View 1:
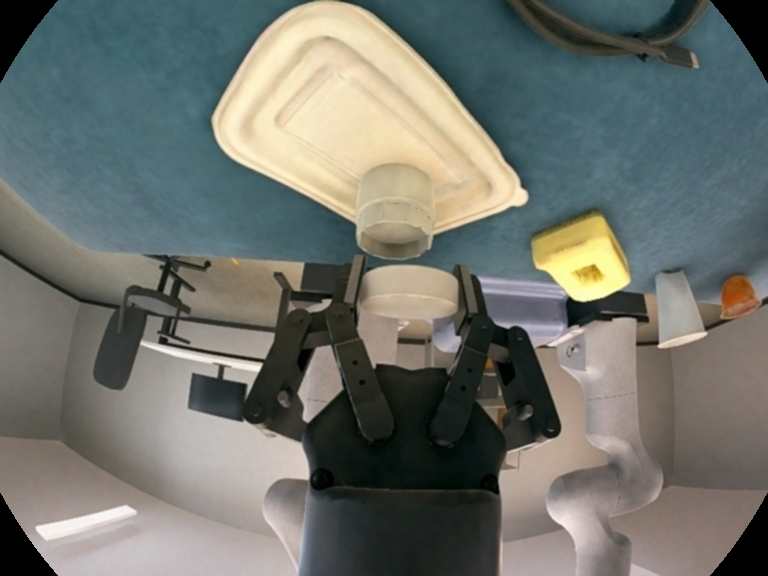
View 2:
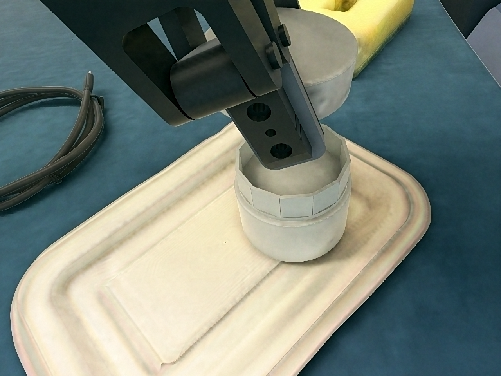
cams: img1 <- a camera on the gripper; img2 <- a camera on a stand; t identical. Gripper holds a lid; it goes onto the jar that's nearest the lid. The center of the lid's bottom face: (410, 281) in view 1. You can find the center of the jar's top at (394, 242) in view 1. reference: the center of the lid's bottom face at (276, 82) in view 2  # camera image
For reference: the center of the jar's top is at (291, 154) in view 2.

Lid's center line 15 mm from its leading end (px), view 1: (409, 307)
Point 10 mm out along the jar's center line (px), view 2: (290, 135)
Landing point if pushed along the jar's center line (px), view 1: (411, 239)
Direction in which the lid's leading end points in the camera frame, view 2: [0.03, 0.65, 0.76]
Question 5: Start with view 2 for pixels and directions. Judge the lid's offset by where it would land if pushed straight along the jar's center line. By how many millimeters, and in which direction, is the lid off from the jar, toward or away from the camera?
10 mm away from the camera
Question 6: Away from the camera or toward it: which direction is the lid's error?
Away from the camera.
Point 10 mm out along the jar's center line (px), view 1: (393, 256)
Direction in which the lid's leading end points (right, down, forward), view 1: [0.07, -0.95, 0.30]
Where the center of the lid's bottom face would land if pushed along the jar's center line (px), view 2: (279, 138)
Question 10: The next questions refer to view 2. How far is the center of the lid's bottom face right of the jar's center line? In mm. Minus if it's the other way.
-4
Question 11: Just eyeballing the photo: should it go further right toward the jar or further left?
It should go further right.
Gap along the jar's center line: 28 mm
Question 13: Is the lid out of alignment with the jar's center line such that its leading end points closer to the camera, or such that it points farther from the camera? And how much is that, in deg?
Farther, 0.7°
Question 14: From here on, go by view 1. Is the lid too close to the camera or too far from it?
Too close
